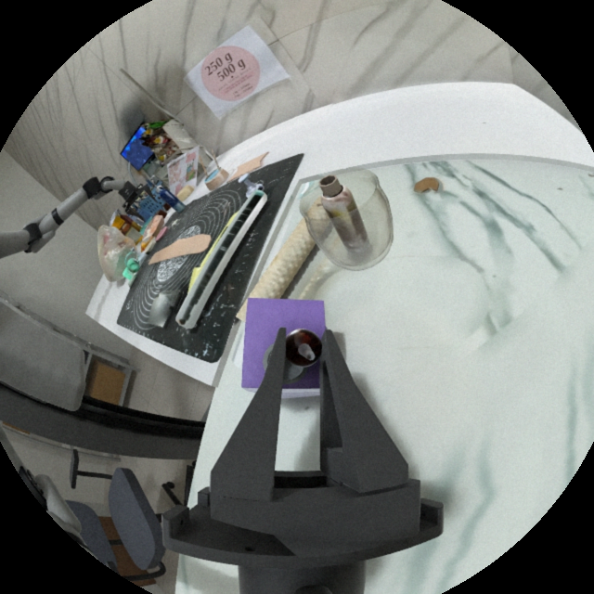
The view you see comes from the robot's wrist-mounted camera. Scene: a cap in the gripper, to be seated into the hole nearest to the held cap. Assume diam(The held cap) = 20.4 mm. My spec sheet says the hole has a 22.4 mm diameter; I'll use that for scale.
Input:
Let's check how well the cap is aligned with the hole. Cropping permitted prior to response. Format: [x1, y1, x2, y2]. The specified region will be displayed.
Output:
[190, 240, 350, 400]
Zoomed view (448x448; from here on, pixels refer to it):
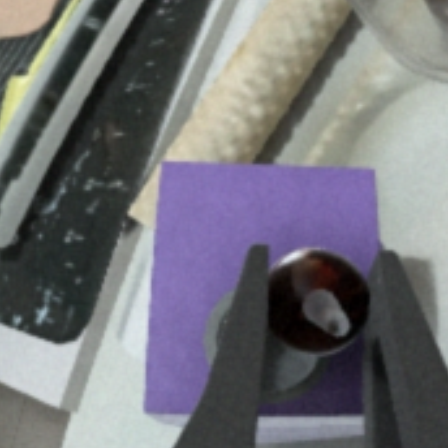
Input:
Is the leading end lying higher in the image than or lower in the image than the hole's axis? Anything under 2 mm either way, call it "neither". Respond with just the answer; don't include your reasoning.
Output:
Higher
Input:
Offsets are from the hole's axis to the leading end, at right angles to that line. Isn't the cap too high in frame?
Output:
Yes
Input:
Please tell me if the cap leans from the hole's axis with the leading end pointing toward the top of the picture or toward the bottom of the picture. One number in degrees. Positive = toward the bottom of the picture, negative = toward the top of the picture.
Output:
-21
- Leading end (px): (310, 295)
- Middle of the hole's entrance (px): (268, 340)
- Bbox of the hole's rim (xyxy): [216, 290, 321, 391]
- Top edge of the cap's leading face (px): (311, 247)
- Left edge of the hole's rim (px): (216, 338)
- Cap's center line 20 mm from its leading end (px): (320, 307)
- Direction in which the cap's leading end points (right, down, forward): [-0.08, 0.11, 0.99]
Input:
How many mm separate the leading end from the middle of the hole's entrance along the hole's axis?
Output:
Hard to tell from nearly end-on: roughly 0 to 9 mm. A side view would help.
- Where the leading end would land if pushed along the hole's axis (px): (306, 302)
